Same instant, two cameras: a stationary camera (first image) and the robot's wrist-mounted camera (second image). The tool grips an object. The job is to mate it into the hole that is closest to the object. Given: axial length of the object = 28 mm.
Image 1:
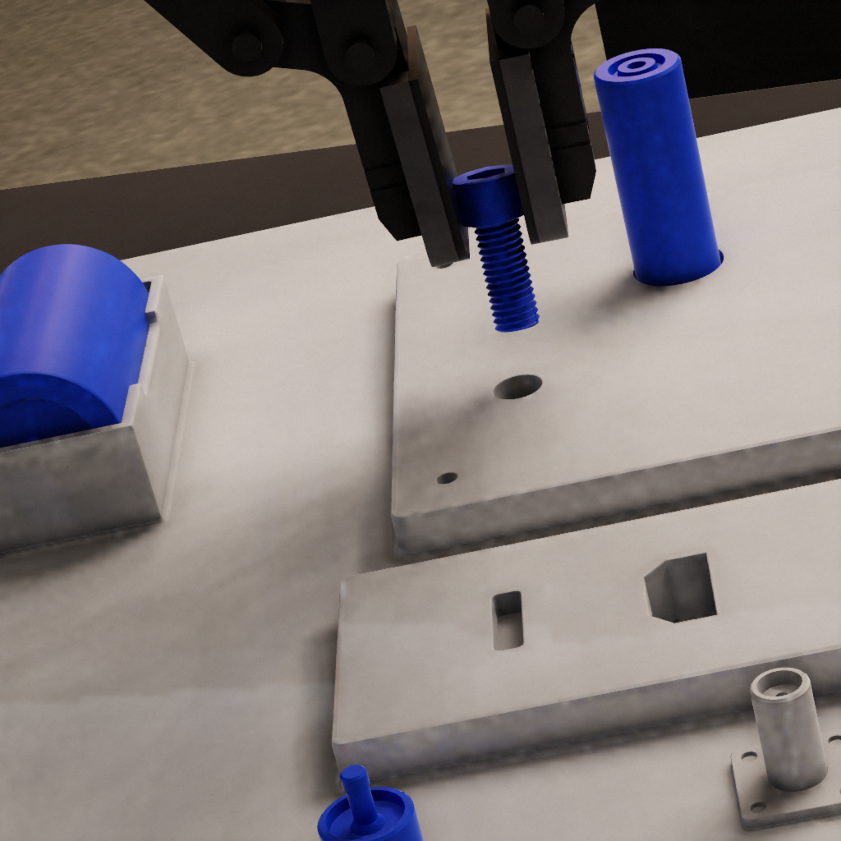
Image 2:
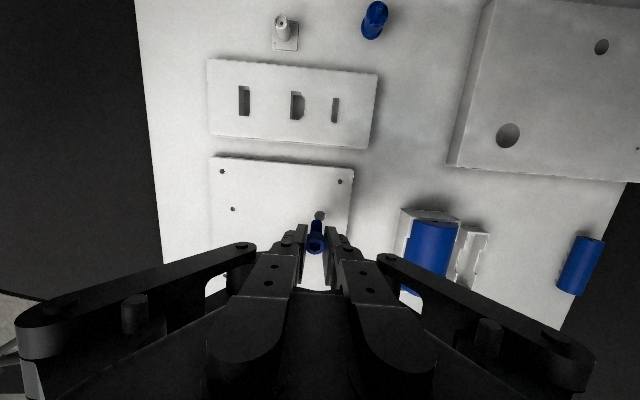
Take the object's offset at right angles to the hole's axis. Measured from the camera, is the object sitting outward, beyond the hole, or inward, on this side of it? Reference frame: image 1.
Outward

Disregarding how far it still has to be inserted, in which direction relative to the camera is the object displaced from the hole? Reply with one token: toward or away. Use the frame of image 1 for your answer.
away

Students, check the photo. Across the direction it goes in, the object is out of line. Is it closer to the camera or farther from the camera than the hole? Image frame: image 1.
Farther

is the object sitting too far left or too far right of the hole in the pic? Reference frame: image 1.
too far right

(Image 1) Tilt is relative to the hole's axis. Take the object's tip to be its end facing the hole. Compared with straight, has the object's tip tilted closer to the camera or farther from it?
Closer to the camera.
